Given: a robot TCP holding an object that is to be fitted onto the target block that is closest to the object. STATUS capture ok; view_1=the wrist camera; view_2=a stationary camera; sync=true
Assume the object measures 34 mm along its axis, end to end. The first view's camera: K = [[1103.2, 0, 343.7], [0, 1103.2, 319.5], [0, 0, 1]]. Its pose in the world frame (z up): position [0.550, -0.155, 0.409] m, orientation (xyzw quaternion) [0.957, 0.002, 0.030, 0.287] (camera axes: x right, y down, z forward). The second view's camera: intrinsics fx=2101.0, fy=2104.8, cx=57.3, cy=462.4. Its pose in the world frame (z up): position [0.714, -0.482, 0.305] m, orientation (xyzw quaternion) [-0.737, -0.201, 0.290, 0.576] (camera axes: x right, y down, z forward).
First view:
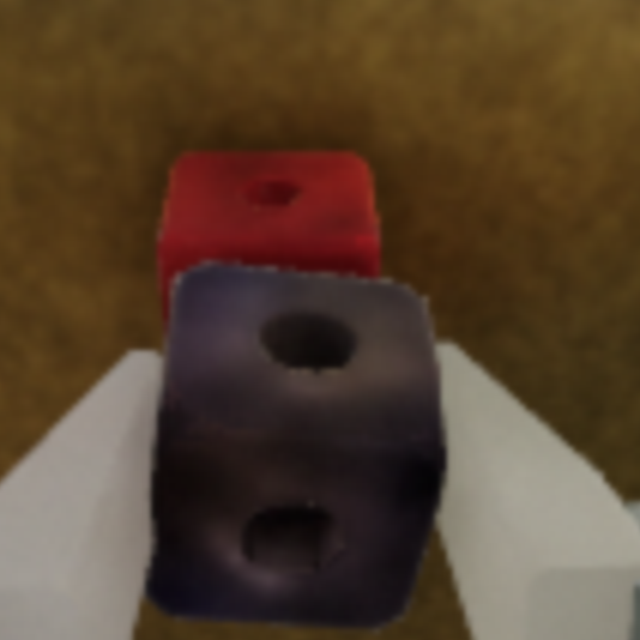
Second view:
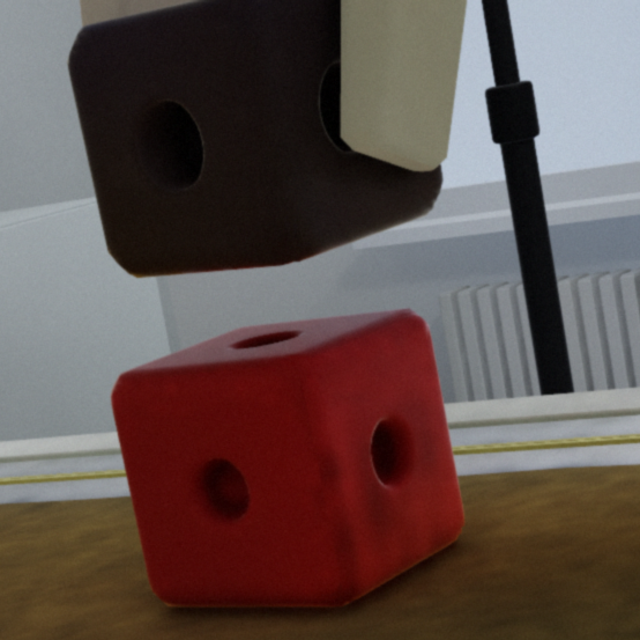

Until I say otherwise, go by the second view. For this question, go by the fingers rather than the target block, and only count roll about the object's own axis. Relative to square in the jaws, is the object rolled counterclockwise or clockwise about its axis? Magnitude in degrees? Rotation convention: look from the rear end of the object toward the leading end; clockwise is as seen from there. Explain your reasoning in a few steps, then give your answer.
Across its leading end, its midline runs from [193, 254] to [376, 237]
Square in the fingers, that would run from [182, 259] to [387, 233]
So it's rolled about 9° clockwise
Answer: clockwise, 9°

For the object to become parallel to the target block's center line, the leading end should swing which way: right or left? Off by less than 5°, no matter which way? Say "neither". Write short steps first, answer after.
Leading end at [280, 246]
30 mm back along its center line: [236, 24]
If it were straight, that would be at [240, 23]
The difference has a component of 4.2 px left
At about 7.61 px/mm, that's 4.2 / 7.61 = 0.6 mm
Its rear end leans asin(0.6 / 30) = 1° that way, so its leading end points right
Answer: neither

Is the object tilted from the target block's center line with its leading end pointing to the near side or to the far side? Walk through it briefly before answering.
If it were straight, the object would be seen about 85° from end-on
It's seen about 83° from end-on
Its rear end leans 85 - 83 = 2° to the near side, so its leading end points to the far side
Answer: far side

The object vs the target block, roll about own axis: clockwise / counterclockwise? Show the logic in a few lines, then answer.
Across its leading end, its midline runs from [193, 254] to [376, 237]
Matched to the target block, that would run from [182, 258] to [386, 233]
So it's rolled about 8° clockwise
Answer: clockwise

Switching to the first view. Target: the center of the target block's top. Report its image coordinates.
[271, 338]

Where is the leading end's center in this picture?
[287, 363]

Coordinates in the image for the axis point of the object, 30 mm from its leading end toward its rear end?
[291, 515]

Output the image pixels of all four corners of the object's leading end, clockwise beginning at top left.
[178, 252], [424, 278], [380, 458], [161, 440]

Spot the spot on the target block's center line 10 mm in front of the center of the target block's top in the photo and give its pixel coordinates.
[271, 377]

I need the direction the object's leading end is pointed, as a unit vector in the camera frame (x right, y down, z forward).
[-0.06, -0.58, 0.81]

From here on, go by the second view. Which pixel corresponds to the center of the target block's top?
[266, 338]

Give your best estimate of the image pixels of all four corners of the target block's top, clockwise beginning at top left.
[104, 372], [239, 323], [427, 304], [299, 355]

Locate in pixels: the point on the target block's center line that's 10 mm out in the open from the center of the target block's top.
[253, 265]

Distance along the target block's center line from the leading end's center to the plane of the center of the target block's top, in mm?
11.7 mm

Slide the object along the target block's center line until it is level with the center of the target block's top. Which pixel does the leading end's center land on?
[295, 330]

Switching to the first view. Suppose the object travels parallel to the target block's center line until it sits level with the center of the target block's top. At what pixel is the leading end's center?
[286, 318]
